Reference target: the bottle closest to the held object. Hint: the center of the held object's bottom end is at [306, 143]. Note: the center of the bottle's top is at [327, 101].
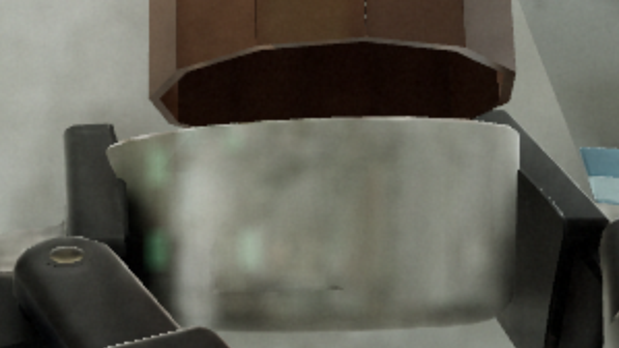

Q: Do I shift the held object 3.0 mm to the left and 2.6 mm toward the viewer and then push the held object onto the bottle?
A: No. That move goes the wrong way. Swing the held object's back end 8° toward the viewer, pivoting on its leading end. Move the held object 3.0 mm to the right and 2.6 mm toward the viewer. Then push it straight on.
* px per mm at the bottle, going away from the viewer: 2.1
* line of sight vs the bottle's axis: 74°
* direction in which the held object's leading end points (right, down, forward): [-0.02, -1.00, 0.06]
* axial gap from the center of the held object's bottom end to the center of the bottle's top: 5.1 mm
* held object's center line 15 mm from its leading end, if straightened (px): [309, 253]
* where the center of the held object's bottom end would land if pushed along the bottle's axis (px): [305, 107]
